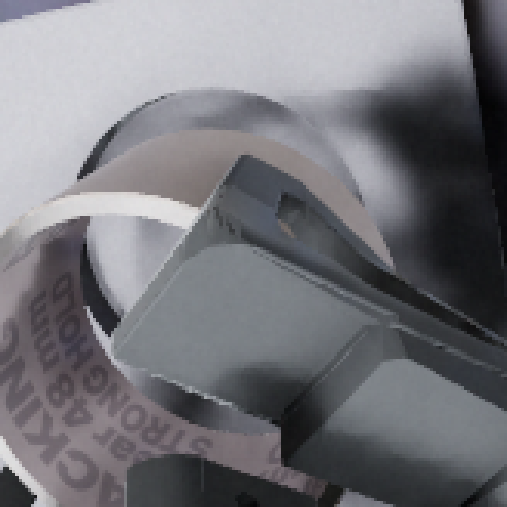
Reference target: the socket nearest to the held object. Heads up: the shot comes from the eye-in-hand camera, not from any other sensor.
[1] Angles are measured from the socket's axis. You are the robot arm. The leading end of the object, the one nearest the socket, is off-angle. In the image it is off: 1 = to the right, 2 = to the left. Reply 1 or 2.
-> 1

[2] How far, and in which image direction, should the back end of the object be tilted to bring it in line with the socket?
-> 7° to the right

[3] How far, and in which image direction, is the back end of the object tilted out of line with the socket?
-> 7° to the left

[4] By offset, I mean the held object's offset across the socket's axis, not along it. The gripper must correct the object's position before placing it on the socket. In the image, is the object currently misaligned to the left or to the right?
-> To the right

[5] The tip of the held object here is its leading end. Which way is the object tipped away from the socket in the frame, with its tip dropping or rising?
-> rising

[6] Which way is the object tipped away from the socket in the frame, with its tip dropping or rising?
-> rising

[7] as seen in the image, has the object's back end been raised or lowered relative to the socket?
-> it's been lowered.

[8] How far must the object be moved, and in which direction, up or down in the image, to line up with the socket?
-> 6.4 mm up

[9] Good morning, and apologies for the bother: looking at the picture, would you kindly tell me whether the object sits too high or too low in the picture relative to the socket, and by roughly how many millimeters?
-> Too low, by 6.4 mm

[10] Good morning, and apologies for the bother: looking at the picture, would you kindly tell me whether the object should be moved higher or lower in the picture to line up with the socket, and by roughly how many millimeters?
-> Higher, by 6.4 mm
